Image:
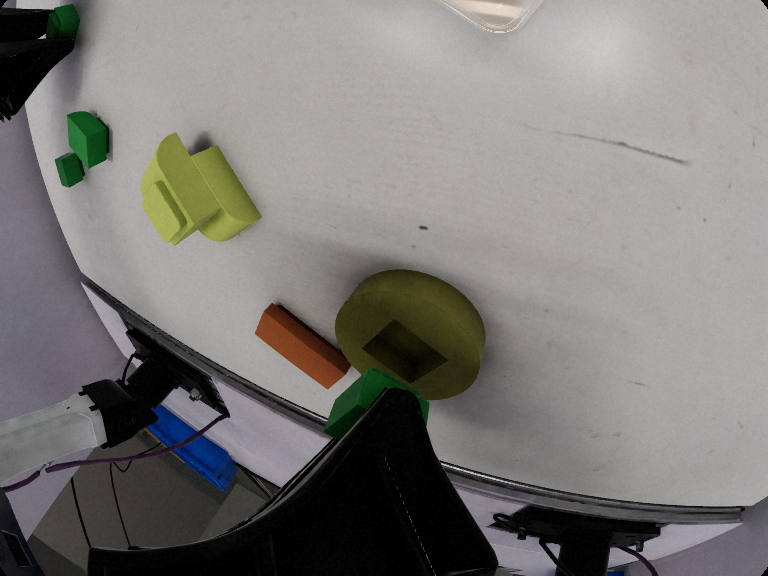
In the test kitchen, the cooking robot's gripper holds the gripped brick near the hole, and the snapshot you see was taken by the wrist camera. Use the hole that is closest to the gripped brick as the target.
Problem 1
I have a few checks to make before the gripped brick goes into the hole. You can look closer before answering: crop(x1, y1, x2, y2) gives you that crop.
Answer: crop(300, 280, 470, 450)
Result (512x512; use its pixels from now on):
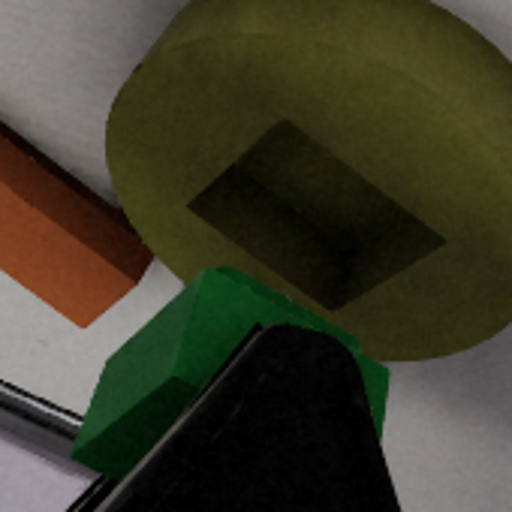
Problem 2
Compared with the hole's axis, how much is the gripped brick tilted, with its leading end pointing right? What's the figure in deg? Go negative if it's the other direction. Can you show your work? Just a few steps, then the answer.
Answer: Leading end at (249, 341)
10 mm back along its center line: (236, 393)
If it were straight, that would be at (224, 393)
The difference has a component of 10.7 px right
At about 6.81 px/mm, that's 10.7 / 6.81 = 1.6 mm
Its rear end leans asin(1.6 / 10) = 9° that way, so its leading end points left
Answer: -9
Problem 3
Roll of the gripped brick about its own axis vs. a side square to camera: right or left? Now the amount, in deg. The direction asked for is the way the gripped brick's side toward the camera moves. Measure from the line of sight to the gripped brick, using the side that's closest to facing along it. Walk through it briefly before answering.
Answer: Across its leading end, its midline runs from (176, 300) to (319, 379)
Square to the camera, that would run from (165, 319) to (333, 362)
So it's rolled about 24° right
Answer: Right, 24°
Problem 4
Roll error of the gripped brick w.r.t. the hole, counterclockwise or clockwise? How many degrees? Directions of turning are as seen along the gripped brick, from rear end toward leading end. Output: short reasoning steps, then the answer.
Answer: Across its leading end, its midline runs from (176, 300) to (319, 379)
Matched to the hole, that would run from (176, 299) to (318, 380)
So it's rolled about 0°
Answer: 0°
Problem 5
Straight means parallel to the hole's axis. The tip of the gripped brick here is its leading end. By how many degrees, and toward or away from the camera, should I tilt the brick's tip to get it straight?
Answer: 7 degrees, toward the camera.
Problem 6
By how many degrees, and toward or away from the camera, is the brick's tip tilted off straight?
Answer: 7 degrees, away from the camera.
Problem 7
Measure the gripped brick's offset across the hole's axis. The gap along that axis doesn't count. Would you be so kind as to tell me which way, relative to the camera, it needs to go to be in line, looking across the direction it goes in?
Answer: Toward the camera
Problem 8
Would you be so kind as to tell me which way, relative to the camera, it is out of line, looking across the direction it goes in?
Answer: Away from the camera
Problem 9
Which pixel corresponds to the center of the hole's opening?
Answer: (310, 224)
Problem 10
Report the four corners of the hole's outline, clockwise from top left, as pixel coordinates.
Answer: (185, 206), (283, 116), (448, 241), (331, 313)
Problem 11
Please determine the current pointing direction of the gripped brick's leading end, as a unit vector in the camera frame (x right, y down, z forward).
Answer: [0.19, -0.54, 0.82]
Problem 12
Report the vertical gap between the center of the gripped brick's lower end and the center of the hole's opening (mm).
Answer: 22.1 mm
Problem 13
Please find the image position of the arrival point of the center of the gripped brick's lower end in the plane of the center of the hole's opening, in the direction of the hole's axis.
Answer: (299, 238)
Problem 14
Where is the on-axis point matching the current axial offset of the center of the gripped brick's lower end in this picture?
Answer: (260, 328)
